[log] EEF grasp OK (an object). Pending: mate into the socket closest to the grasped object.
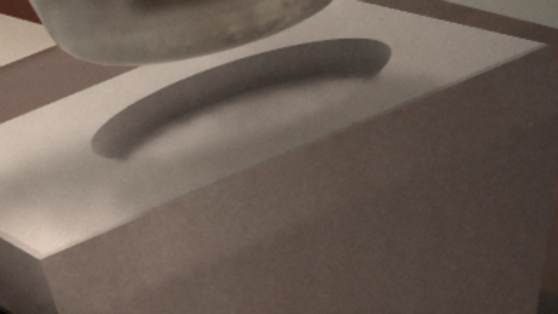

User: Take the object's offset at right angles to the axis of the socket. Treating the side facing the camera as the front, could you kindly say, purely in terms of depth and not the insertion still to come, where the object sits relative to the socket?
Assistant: In front of it

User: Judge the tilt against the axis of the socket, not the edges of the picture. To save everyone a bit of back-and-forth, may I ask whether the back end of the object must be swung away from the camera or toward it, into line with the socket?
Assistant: Toward

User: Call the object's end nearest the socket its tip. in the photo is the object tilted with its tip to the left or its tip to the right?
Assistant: left

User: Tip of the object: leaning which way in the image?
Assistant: Left

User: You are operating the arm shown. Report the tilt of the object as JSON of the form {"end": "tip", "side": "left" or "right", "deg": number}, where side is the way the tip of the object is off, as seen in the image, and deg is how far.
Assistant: {"end": "tip", "side": "left", "deg": 4}

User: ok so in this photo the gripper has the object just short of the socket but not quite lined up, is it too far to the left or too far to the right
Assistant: too far to the left

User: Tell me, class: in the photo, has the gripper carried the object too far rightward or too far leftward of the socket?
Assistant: It has carried it too far leftward.
